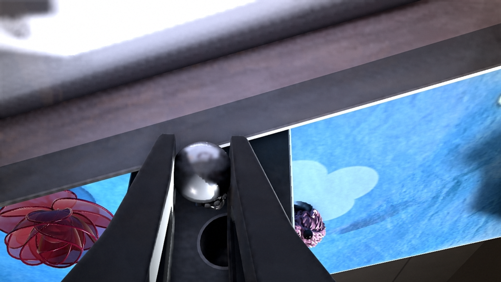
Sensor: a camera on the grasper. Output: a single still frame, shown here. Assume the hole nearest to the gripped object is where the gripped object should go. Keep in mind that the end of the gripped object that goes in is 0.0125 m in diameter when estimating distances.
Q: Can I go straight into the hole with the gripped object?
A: No. Shift the gripped object 2.8 mm toward the camera. Then guide it straight in.

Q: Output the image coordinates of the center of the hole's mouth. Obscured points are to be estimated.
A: (227, 240)

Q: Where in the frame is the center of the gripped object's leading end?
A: (216, 208)

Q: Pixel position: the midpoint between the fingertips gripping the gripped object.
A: (202, 152)

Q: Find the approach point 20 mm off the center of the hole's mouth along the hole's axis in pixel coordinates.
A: (213, 201)

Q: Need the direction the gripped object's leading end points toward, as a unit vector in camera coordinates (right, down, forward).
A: [0.14, 0.60, 0.78]

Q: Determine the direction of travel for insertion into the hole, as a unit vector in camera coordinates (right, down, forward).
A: [0.12, 0.60, 0.79]

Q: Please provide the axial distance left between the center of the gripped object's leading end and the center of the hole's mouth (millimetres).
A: 12.1 mm

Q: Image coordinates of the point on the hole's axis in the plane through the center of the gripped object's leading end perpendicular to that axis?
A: (219, 218)

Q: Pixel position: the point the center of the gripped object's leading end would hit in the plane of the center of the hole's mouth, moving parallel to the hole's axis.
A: (224, 231)

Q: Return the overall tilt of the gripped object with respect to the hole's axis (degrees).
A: 2 deg
